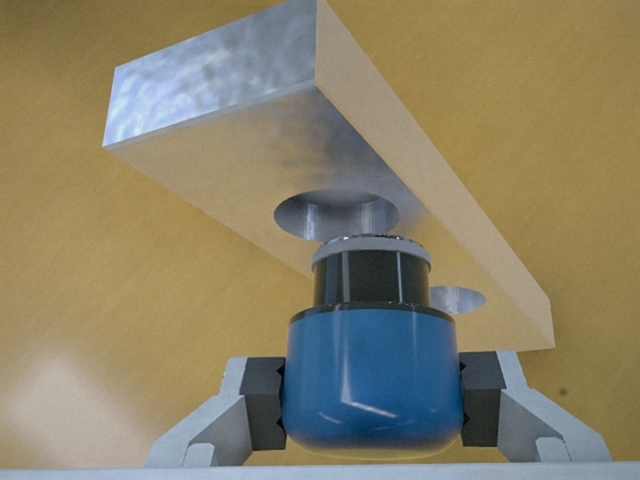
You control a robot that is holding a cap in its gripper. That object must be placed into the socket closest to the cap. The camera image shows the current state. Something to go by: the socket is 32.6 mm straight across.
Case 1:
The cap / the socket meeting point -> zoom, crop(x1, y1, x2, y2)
crop(80, 110, 450, 480)
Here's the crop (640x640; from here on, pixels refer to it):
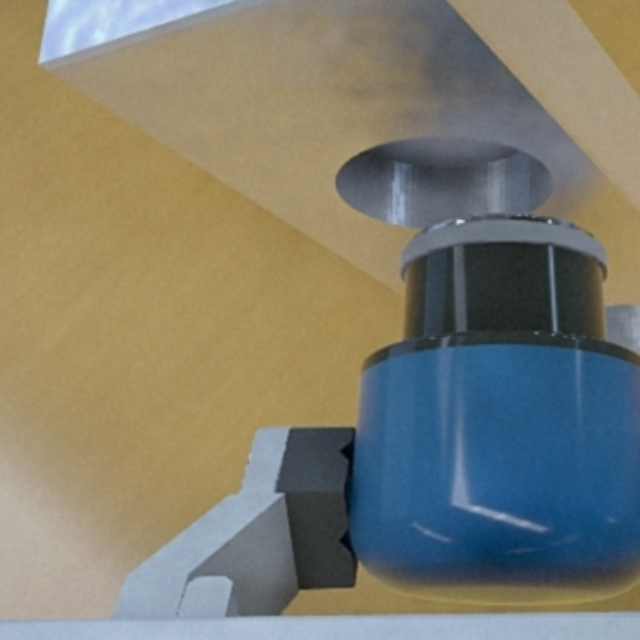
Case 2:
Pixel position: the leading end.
(503, 248)
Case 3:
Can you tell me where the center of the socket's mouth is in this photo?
(444, 187)
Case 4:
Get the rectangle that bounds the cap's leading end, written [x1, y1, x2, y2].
[408, 211, 599, 279]
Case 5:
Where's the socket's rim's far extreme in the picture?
(446, 229)
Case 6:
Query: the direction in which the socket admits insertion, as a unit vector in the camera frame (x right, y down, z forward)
[0.02, -0.92, 0.40]
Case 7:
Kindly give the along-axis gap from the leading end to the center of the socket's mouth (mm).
6.2 mm
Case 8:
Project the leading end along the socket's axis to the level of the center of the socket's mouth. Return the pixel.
(502, 211)
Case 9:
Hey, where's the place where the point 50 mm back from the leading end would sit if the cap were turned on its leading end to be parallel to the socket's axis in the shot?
(507, 584)
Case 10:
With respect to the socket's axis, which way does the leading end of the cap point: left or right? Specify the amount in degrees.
Right, 0.2°
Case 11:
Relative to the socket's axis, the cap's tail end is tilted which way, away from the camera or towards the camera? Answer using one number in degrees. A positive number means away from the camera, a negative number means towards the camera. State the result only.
1.3
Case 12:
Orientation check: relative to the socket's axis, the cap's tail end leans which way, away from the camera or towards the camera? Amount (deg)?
Away, 1.3°
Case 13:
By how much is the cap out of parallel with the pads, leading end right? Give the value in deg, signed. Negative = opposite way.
1.6
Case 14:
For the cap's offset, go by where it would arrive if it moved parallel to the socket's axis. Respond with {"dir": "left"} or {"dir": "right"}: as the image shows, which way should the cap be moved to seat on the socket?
{"dir": "left"}
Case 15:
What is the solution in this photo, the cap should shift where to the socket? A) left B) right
A
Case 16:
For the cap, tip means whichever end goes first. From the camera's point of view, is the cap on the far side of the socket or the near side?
The far side
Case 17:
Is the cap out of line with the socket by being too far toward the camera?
No
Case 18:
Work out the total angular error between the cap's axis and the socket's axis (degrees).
1.4°
